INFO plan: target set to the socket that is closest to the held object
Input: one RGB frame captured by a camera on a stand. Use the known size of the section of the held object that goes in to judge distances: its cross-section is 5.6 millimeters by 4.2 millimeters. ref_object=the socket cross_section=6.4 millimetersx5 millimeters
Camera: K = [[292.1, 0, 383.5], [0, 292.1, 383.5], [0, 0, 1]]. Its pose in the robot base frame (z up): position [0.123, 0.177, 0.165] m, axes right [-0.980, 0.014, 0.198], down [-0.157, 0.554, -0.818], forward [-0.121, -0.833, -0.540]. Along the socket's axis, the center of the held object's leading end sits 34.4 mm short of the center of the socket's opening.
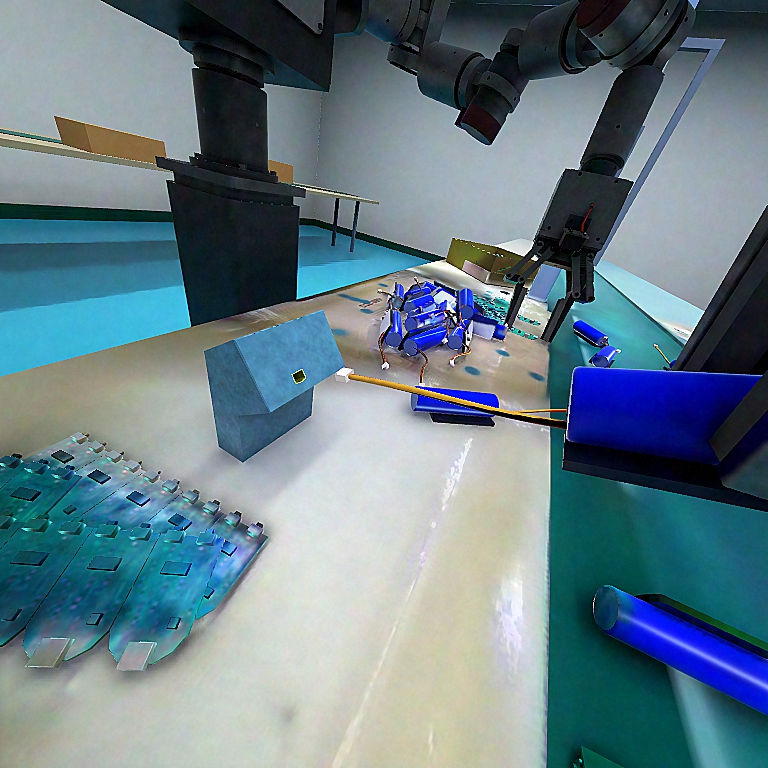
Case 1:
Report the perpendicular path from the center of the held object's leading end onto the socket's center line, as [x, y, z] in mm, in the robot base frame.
[-4.2, -7.0, 0.3]
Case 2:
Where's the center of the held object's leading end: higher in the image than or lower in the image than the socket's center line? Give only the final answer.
lower
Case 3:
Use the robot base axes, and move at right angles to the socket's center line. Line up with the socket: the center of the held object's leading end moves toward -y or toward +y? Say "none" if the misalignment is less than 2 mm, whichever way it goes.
-y
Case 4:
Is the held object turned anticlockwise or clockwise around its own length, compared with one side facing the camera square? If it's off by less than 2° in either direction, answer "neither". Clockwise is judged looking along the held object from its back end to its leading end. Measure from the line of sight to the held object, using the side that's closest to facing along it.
anticlockwise
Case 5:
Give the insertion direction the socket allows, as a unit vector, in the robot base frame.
[0.70, -0.44, -0.56]
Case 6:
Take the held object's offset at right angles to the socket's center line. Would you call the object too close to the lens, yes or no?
Yes
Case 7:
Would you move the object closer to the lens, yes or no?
No
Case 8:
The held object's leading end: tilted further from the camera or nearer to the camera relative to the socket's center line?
nearer
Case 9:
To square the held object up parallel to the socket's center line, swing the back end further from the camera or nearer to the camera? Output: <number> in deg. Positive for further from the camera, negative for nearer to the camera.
-3
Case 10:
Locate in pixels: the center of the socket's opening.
(299, 376)
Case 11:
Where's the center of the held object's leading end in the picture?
(339, 374)
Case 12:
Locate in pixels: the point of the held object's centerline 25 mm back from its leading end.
(394, 380)
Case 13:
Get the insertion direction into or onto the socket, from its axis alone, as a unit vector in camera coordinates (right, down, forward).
[-0.80, 0.11, 0.59]
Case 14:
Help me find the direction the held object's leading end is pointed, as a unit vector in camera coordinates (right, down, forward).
[-0.85, -0.09, 0.52]
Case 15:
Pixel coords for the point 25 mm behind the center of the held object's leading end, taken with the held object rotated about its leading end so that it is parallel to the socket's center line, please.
(391, 365)
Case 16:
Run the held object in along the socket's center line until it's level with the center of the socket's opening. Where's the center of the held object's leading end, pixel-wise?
(286, 383)
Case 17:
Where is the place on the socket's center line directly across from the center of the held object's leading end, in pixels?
(351, 366)
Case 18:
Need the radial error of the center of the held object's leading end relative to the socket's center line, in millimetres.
8.2 mm
